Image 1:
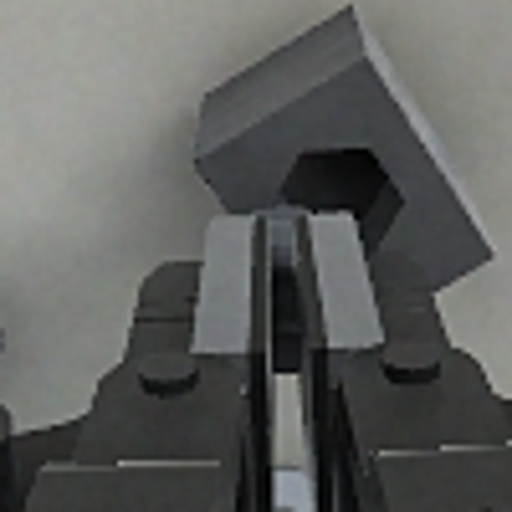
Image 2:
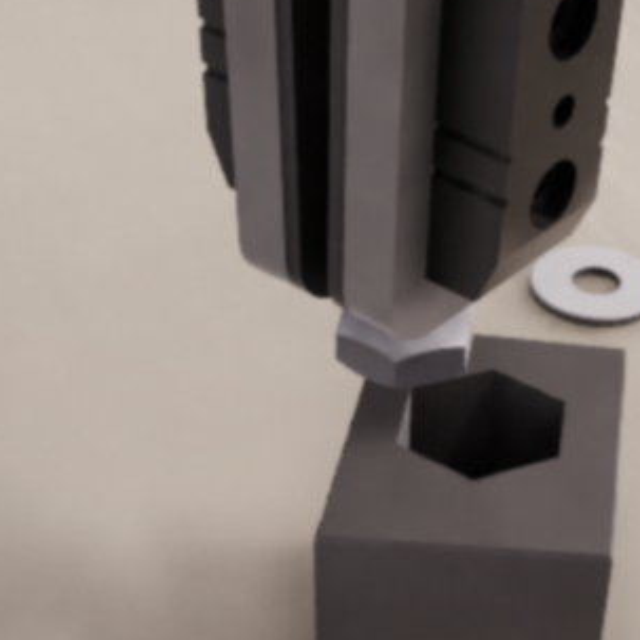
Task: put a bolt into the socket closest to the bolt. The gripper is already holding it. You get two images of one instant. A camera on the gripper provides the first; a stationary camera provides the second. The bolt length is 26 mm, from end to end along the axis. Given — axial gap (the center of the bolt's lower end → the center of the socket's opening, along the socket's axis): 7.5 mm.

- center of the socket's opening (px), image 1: (336, 205)
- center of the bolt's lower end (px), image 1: (281, 252)
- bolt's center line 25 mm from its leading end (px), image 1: (286, 345)
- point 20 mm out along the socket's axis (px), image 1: (345, 266)
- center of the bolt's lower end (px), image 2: (406, 348)
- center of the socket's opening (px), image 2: (483, 422)
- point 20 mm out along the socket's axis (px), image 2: (494, 257)
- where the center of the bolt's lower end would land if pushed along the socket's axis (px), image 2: (405, 407)
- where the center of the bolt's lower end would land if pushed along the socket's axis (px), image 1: (281, 229)
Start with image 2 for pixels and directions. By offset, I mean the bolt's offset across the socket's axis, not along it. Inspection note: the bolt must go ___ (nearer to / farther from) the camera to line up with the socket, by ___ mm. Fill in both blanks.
Nearer to, 1.9 mm
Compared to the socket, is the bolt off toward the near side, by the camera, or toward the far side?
Toward the far side, 1.9 mm.
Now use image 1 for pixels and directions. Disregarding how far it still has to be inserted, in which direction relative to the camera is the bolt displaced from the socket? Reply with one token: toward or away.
away
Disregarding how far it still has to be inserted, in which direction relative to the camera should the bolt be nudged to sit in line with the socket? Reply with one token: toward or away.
toward
